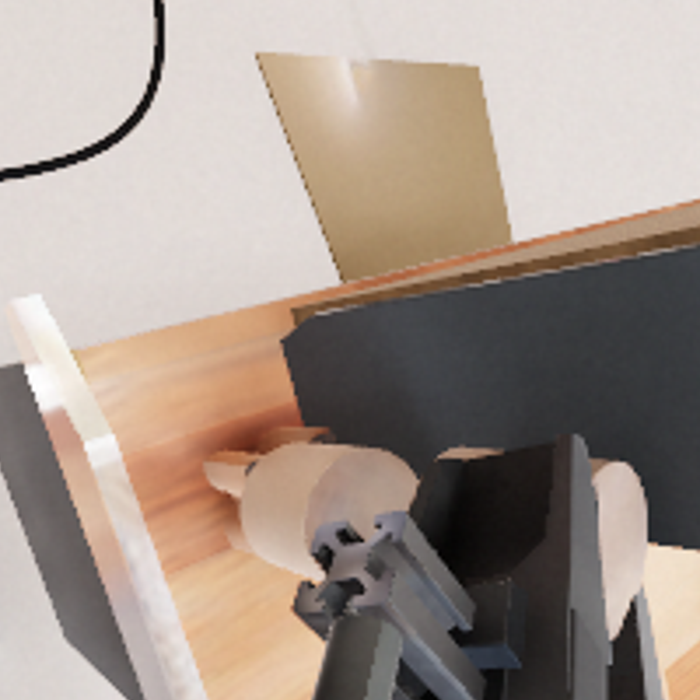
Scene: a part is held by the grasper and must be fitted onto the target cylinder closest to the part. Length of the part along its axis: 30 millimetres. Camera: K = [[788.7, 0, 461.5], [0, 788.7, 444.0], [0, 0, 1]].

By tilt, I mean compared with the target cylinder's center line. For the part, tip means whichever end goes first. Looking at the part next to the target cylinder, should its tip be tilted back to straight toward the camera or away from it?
Its tip should be tilted back away from the camera.

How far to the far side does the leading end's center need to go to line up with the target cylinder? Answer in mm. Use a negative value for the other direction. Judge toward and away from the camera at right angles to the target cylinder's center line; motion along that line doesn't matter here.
-0.2

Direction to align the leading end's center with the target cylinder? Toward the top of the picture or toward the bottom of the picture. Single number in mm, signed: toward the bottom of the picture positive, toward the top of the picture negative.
+1.8
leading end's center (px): [455, 527]
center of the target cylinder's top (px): [368, 519]
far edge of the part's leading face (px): [497, 537]
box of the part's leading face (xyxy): [403, 447, 499, 608]
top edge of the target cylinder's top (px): [383, 449]
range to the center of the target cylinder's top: 16.2 cm
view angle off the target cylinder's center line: 33 degrees
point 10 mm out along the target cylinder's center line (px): [396, 525]
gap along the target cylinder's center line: 27.5 mm
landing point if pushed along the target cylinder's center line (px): [371, 511]
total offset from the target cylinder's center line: 1.8 mm
